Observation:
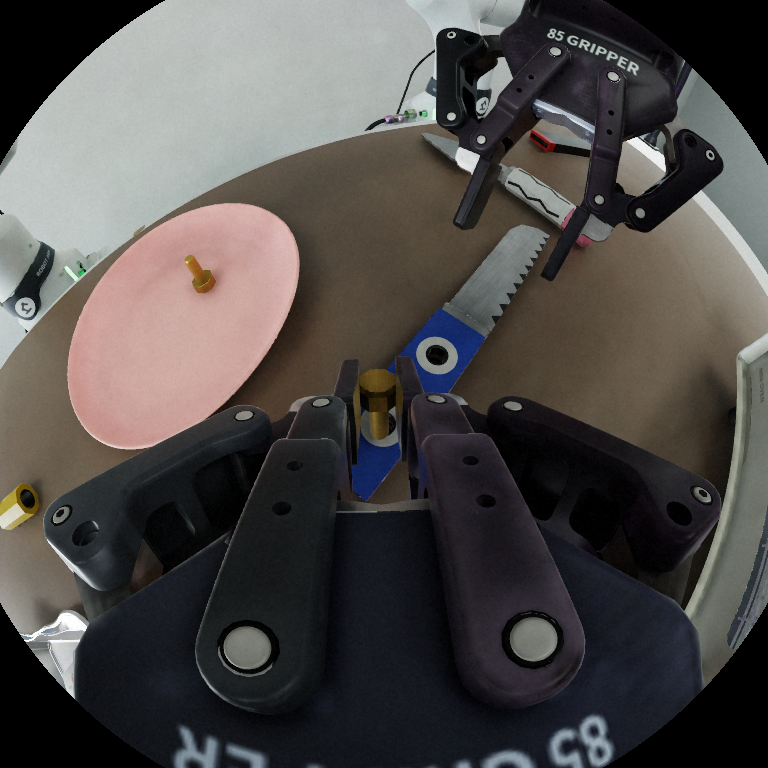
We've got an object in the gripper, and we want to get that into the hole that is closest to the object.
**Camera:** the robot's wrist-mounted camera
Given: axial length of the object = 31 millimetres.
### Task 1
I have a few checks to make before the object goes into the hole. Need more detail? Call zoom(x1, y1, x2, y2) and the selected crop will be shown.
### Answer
zoom(310, 360, 420, 470)
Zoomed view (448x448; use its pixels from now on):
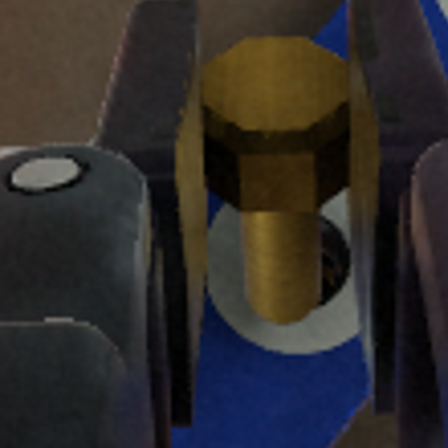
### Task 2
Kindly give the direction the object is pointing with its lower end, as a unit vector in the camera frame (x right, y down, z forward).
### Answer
[0.02, 0.76, 0.64]
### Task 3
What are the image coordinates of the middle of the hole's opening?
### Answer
(297, 259)
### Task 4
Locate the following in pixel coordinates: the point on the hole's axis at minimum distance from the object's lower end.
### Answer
(298, 253)
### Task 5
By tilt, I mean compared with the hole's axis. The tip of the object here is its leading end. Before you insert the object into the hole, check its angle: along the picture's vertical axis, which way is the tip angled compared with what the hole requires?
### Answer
Down
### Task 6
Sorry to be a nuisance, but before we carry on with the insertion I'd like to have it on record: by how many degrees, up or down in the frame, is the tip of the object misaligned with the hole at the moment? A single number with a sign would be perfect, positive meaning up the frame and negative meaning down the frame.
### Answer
-28°
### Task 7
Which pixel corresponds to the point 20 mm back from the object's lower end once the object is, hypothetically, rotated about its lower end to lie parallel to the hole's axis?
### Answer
(284, 258)
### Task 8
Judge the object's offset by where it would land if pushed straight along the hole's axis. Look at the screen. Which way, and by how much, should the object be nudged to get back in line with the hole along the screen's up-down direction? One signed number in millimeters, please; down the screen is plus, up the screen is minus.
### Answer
-5.6 mm
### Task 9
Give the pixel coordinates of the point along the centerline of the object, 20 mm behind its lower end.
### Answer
(278, 168)
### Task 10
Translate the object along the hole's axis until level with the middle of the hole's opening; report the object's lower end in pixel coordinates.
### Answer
(284, 308)
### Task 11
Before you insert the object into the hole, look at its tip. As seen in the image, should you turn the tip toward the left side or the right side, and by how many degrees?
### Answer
The left side, 2 degrees
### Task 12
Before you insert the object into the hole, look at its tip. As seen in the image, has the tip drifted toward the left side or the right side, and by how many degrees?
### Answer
The right side, 2 degrees
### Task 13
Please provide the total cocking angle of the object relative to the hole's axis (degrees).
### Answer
28
